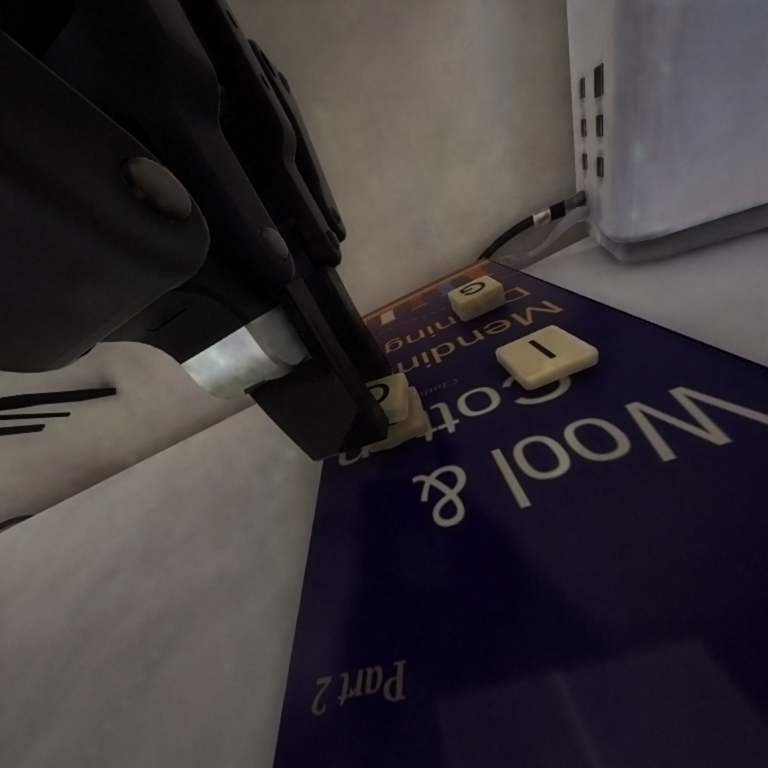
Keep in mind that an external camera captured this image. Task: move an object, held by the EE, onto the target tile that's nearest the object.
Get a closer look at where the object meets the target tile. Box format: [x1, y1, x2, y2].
[300, 340, 430, 470]
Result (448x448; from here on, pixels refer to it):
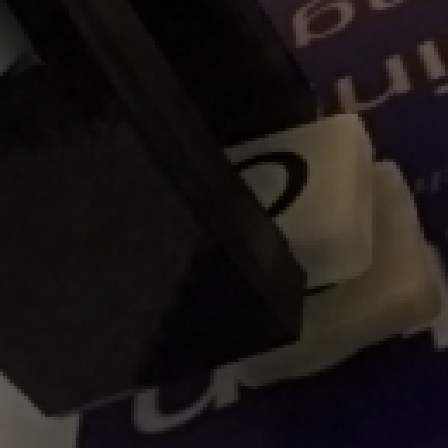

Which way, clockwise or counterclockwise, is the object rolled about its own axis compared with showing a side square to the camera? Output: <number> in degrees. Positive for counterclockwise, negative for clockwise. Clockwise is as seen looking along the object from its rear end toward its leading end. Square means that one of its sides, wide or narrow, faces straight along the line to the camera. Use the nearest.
-21

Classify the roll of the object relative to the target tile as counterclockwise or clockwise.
clockwise

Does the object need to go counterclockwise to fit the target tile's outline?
Yes

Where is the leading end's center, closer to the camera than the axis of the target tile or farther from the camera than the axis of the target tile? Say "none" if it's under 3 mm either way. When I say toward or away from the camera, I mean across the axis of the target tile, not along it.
none

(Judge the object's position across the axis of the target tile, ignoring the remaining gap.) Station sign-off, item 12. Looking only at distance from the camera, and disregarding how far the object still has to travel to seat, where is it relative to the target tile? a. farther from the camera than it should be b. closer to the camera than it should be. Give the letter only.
b

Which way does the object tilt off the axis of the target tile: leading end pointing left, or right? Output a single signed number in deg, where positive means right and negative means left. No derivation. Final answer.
-5

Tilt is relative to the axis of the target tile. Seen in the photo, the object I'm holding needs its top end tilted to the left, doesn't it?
Yes

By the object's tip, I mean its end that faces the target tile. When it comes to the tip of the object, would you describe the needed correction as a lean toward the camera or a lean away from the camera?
Away

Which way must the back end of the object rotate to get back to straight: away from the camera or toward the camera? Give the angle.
Toward the camera, 3°

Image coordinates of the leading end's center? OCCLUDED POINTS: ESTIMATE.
(269, 230)

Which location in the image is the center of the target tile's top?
(312, 249)

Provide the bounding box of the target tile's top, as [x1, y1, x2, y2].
[217, 150, 431, 365]

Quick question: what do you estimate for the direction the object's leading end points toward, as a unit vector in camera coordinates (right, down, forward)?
[0.37, 0.80, 0.46]

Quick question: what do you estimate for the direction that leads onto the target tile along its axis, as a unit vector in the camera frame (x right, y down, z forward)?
[0.42, 0.74, 0.52]

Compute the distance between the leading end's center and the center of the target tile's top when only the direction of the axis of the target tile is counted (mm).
5.2 mm

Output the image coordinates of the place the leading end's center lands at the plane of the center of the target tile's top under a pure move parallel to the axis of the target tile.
(294, 270)
